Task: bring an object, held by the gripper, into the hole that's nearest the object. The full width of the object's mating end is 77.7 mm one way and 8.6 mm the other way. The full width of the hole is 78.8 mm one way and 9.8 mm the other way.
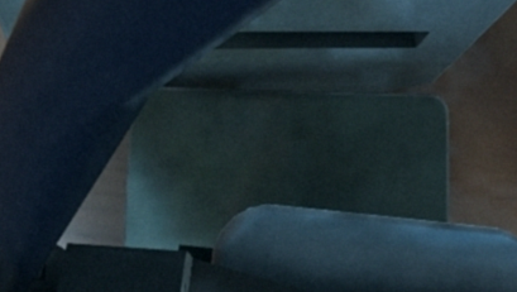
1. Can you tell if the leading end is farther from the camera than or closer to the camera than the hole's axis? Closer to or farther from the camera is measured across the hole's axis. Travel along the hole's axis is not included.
Farther
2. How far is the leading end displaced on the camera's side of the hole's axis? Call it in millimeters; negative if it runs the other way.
-23.9
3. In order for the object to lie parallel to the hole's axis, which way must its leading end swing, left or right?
Left
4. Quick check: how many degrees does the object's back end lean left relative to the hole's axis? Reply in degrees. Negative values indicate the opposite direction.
6
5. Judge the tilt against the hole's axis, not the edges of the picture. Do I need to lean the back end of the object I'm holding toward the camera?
Yes.
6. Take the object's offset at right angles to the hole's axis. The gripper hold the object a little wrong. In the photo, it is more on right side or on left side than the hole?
Right side
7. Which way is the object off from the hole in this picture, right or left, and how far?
Right, 7.2 mm
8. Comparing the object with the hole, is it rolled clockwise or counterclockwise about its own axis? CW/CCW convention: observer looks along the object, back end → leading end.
Counterclockwise
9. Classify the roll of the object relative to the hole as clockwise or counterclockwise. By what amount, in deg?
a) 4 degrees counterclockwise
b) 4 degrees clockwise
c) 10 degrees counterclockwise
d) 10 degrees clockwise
c
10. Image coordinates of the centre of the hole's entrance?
[254, 40]
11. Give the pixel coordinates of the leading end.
[289, 91]
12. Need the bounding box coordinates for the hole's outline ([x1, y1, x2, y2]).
[70, 31, 430, 49]
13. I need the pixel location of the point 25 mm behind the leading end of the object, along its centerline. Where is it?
[287, 193]
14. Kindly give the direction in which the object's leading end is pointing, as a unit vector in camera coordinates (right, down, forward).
[0.03, -0.99, 0.16]
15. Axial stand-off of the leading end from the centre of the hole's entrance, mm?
4.5 mm
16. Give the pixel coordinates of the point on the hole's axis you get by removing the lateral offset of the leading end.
[256, 59]
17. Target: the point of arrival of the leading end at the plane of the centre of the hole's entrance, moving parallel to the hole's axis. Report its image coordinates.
[288, 74]
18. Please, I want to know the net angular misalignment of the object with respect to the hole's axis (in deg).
13 degrees
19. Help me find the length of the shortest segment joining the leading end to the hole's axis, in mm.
24.9 mm
